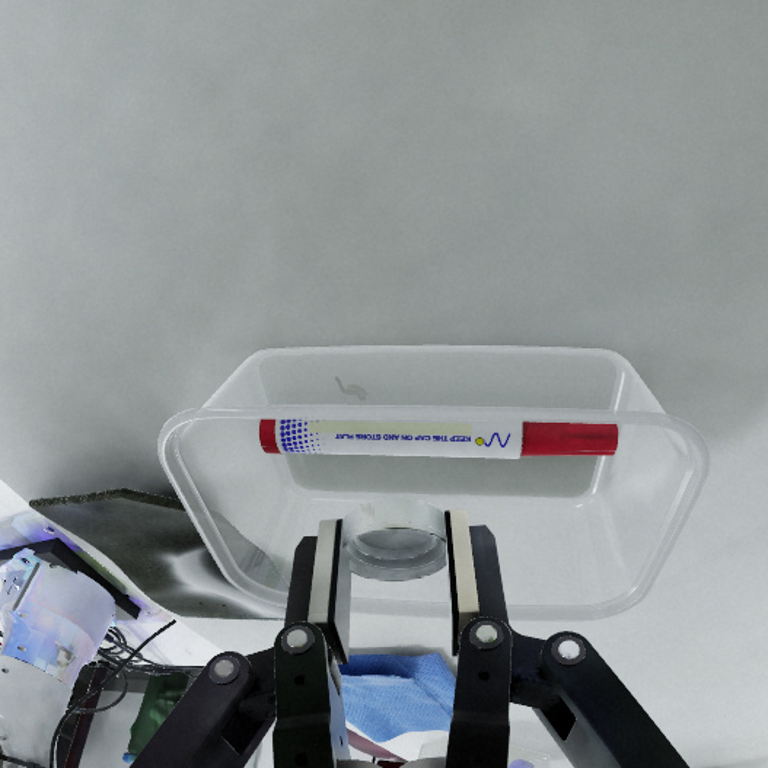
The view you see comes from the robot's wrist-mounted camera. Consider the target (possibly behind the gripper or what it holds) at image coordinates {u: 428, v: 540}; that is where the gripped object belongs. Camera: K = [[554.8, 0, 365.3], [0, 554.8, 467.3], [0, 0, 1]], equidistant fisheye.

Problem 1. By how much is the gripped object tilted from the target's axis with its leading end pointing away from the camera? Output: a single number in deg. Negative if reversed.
-5

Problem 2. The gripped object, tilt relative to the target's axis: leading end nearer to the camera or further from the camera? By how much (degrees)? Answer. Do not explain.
Nearer, 5 deg

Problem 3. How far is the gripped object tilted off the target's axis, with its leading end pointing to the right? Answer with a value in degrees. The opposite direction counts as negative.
-8

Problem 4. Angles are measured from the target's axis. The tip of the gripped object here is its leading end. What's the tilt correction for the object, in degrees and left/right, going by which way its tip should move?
8° right

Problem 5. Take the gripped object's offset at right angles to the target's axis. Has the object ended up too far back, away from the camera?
No

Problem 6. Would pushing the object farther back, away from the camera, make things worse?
No

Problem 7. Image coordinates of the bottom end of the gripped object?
(394, 527)

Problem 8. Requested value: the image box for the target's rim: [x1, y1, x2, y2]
[144, 420, 720, 618]

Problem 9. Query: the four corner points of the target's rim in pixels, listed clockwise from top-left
(144, 420), (720, 428), (627, 618), (244, 601)

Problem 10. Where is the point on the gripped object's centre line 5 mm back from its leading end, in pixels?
(395, 542)

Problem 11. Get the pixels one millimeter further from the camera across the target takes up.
1.7

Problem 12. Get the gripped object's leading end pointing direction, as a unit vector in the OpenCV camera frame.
[0.01, -0.79, 0.61]

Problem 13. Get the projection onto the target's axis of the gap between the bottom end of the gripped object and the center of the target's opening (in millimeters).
12 mm

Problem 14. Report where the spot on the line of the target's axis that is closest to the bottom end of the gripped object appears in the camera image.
(425, 570)
